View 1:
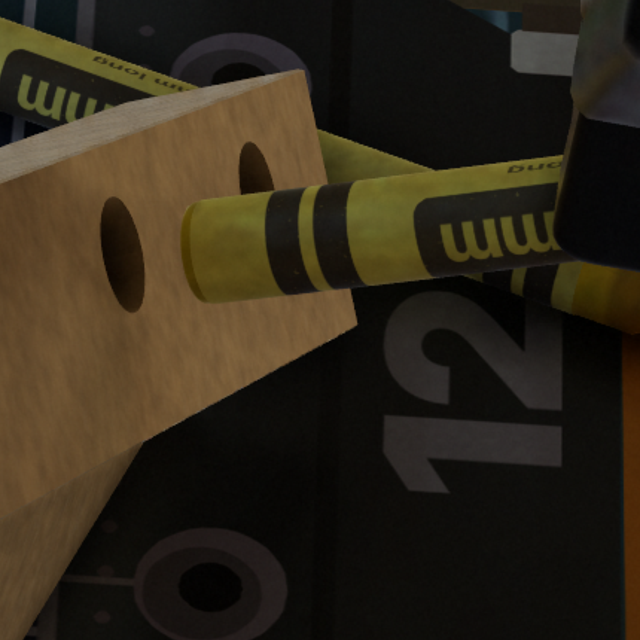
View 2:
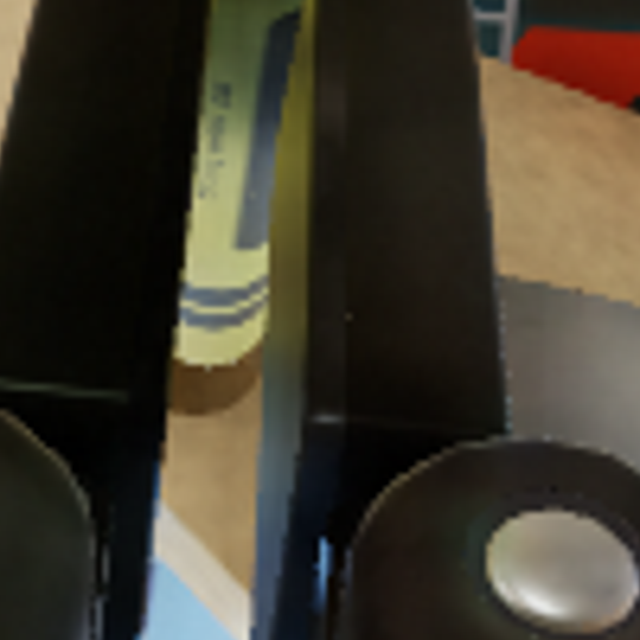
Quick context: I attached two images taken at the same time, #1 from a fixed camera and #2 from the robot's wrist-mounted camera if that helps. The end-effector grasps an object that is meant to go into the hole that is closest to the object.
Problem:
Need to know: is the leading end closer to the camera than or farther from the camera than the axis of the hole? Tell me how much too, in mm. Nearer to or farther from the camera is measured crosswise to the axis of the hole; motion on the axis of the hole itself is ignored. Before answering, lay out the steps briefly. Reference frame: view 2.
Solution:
View 2: leading end at (207, 310), hole at (198, 349)
View 1: leading end at (197, 253), hole at (122, 254)
Let g be the gap along the axis, d the offset away from view 2's camera, and s the offset to the right in view 2
s ≈ 0.7 mm
In view 2 it looks 2.5 mm out along the axis: 0.33 g + 0.94 d - 0.01 s = 2.5
In view 1 it looks 5.7 mm out along the axis: 0.94 g + 0.27 d - 0.2 s = 5.7
Solving: g = 6.1 mm, d = 0.5 mm
Answer: Farther, 0.5 mm
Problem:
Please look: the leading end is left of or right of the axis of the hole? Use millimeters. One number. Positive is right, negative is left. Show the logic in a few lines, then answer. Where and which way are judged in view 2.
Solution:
Leading end at (207, 310), hole at (198, 349)
Gap along the axis ≈ 6.0 mm
Pushed straight in, it lands at (208, 340)
Its miss has a component of 10.8 px right
Scale that way ≈ 14.7 px/mm
Offset = 10.8 / 14.7 = 0.7 mm
Answer: 0.7
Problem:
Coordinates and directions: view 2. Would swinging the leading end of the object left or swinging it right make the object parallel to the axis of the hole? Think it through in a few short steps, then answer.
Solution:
Leading end at (207, 310)
30 mm back along its center line: (236, 107)
If it were straight, that would be at (200, 114)
The difference has a component of 36.3 px right
At about 18.56 px/mm, that's 36.3 / 18.56 = 2.0 mm
Its tail end leans asin(2.0 / 30) = 4° that way, so its leading end points left
Answer: Right
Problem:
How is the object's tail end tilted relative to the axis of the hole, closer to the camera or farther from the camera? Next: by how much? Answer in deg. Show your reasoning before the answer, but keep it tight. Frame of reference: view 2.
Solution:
Leading end at (207, 310)
30 mm back along its center line: (236, 107)
If it were straight, that would be at (200, 114)
The difference has a component of 5.4 px farther from the camera
At about 16.76 px/mm, that's 5.4 / 16.76 = 0.3 mm
Its tail end leans asin(0.3 / 30) = 1° that way, so its leading end points closer to the camera
Answer: Farther, 1°
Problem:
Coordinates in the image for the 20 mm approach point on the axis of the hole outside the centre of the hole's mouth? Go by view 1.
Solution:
(364, 209)
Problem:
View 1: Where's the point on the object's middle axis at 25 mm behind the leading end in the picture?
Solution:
(503, 216)
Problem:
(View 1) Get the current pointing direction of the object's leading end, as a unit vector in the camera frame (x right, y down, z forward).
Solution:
[-0.95, 0.11, 0.31]
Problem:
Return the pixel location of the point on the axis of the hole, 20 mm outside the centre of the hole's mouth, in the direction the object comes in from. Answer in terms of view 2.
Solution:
(192, 238)
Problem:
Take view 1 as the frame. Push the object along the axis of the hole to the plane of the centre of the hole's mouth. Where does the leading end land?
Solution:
(125, 266)
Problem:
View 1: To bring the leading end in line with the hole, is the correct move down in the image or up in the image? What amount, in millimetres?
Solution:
Up, 0.9 mm
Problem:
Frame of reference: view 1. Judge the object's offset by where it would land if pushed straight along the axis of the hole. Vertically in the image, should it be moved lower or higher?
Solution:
Higher
